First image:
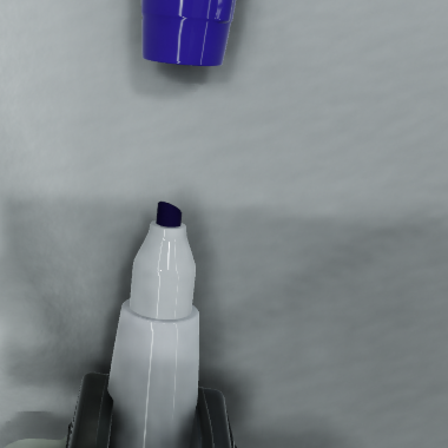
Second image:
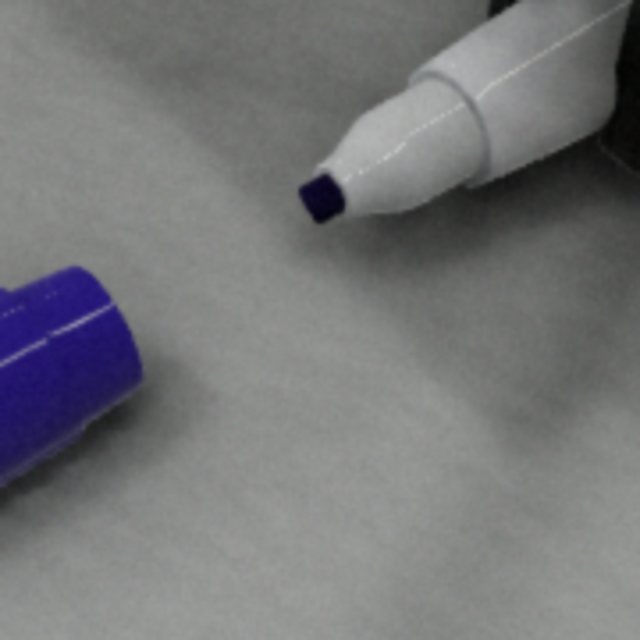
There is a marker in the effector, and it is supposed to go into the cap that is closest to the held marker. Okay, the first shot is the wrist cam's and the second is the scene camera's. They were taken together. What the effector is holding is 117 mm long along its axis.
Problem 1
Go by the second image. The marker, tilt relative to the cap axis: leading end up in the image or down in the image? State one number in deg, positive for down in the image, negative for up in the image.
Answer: 1
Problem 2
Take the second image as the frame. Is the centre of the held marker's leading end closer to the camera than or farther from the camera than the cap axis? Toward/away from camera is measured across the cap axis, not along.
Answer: Closer
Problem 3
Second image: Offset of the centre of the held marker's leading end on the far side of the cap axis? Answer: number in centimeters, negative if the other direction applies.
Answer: -0.16
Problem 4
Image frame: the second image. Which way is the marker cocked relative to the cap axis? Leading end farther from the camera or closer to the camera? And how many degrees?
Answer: 1 degree farther
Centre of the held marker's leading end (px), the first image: [167, 200]
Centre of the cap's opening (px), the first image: [182, 61]
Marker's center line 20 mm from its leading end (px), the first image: [158, 301]
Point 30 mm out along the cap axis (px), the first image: [166, 220]
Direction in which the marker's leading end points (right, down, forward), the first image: [0.07, -0.96, -0.27]
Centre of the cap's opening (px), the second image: [105, 327]
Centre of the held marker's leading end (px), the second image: [302, 210]
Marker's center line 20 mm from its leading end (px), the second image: [440, 132]
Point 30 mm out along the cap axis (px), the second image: [332, 204]
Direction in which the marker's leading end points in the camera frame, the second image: [-0.80, 0.49, -0.34]
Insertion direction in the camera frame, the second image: [-0.81, 0.47, -0.35]
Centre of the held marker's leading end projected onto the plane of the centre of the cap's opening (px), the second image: [104, 316]
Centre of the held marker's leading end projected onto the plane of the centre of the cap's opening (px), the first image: [181, 62]
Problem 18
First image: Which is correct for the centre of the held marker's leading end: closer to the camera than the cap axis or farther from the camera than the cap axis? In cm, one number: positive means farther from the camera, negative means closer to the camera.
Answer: -0.19
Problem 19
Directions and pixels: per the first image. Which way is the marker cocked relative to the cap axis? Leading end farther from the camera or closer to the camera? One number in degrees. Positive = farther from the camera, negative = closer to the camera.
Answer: 1
